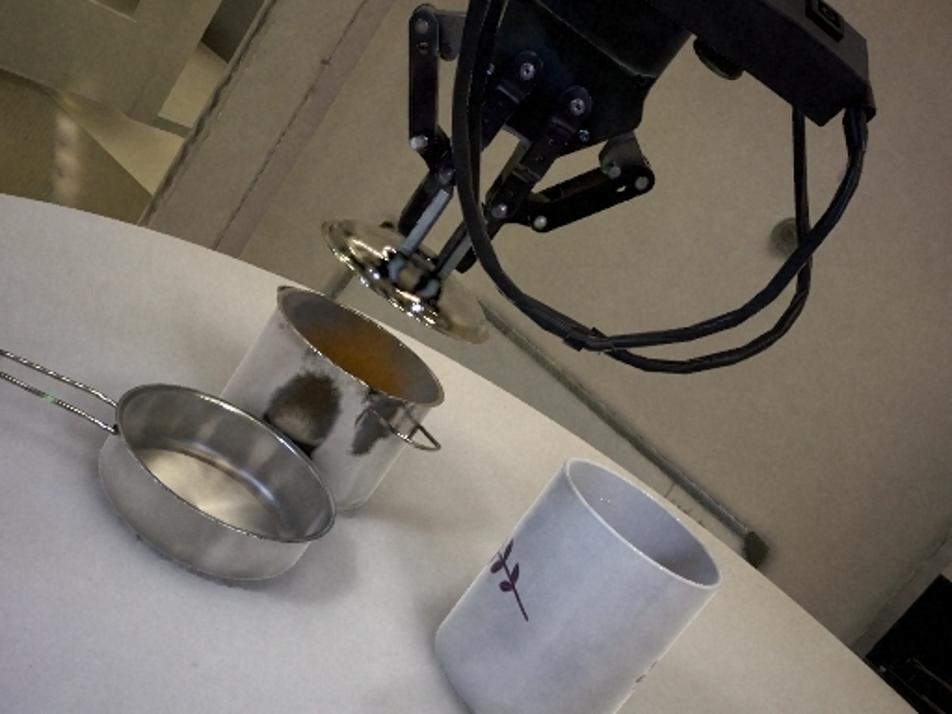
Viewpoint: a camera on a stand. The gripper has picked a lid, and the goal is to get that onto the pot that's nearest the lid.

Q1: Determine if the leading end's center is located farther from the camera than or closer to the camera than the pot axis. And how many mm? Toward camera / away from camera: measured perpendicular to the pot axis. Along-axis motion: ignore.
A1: Can't tell exactly from this view: probably between 6.0 mm closer and 8.0 mm farther. A closer look or another angle would help.

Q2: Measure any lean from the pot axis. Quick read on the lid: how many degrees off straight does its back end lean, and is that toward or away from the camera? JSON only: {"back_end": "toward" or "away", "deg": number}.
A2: {"back_end": "toward", "deg": 2}

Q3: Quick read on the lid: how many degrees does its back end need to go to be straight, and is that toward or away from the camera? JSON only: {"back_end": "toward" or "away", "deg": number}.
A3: {"back_end": "away", "deg": 2}

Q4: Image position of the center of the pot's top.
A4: (363, 345)

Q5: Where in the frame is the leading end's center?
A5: (407, 281)

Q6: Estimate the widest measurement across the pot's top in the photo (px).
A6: 196 px

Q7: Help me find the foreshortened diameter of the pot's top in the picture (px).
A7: 57 px

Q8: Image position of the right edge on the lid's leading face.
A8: (488, 338)

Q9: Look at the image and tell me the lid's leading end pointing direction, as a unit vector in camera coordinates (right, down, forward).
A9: [-0.57, 0.77, 0.27]

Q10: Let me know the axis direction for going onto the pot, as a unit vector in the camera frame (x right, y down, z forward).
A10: [-0.56, 0.79, 0.24]

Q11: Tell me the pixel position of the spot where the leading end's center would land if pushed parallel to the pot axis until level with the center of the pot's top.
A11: (363, 346)
